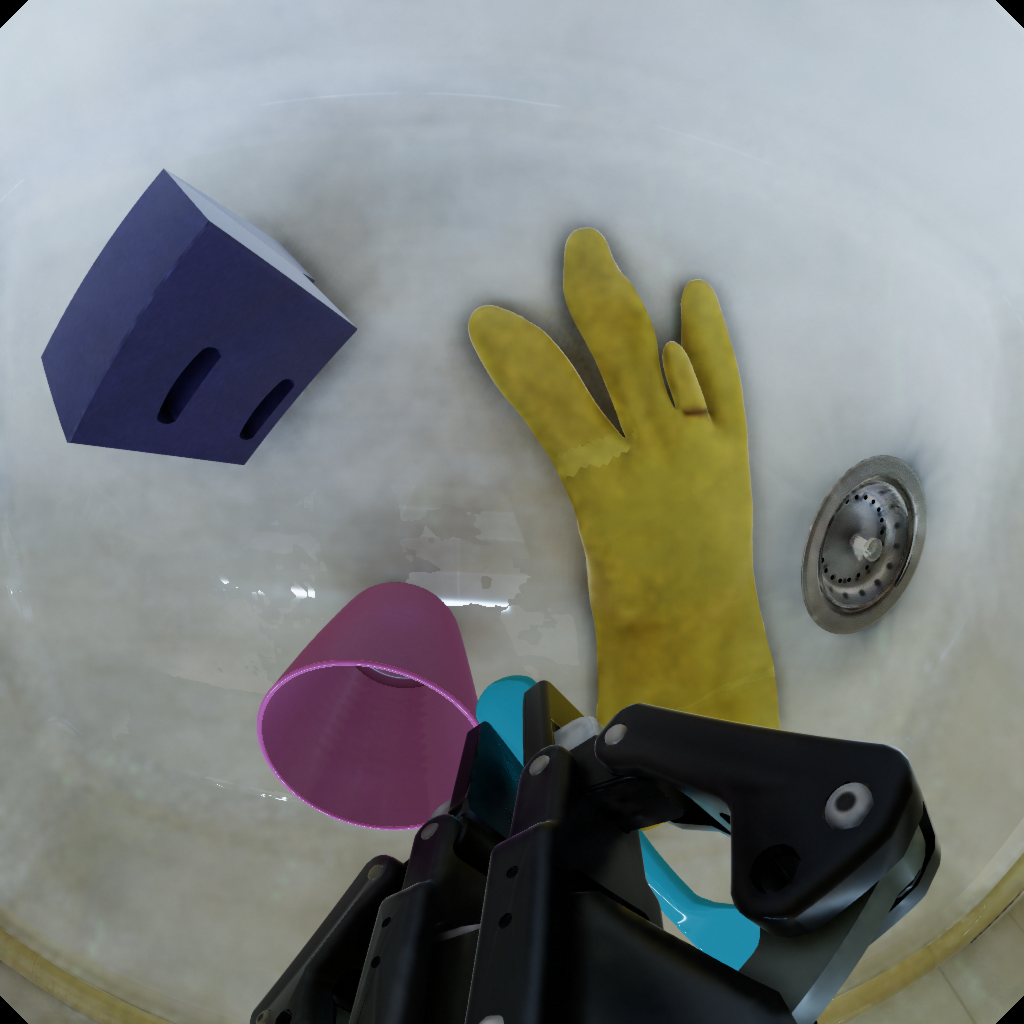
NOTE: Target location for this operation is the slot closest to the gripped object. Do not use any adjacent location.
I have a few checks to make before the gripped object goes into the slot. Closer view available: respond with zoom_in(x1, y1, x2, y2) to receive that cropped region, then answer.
zoom_in(190, 370, 680, 860)
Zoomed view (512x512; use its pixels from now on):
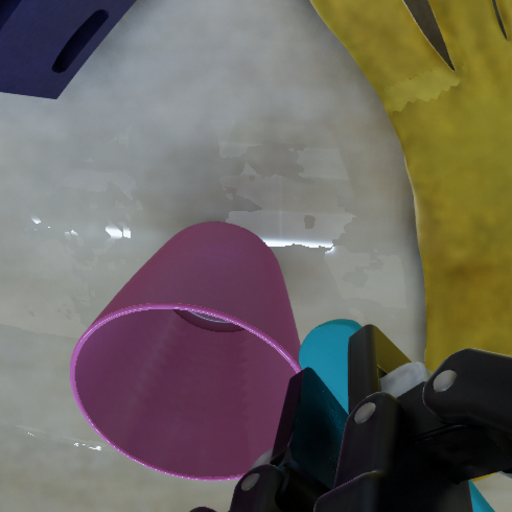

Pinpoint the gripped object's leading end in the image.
(314, 327)

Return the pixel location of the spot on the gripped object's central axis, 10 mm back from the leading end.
(335, 355)

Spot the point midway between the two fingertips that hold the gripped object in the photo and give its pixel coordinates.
(351, 373)

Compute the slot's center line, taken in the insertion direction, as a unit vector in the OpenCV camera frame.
[-0.69, -0.72, 0.12]

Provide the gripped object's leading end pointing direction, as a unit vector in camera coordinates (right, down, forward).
[-0.60, -0.75, 0.27]

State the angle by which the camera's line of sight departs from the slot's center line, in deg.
55.0 deg

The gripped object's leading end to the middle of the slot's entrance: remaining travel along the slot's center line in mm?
115 mm

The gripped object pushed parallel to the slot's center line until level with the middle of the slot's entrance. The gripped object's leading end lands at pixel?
(80, 53)

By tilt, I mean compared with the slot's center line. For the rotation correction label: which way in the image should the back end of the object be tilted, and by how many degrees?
Right, 7.0°

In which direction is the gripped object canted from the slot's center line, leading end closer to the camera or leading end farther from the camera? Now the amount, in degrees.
farther, 7.6 deg

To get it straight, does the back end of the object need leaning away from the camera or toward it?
Away from the camera

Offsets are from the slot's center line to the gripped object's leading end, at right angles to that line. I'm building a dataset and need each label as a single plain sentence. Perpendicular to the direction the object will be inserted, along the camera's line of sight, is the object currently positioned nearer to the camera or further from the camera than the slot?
It is positioned further from the camera.

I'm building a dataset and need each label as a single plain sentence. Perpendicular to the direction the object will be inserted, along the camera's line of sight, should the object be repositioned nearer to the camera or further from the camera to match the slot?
It should be repositioned nearer to the camera.
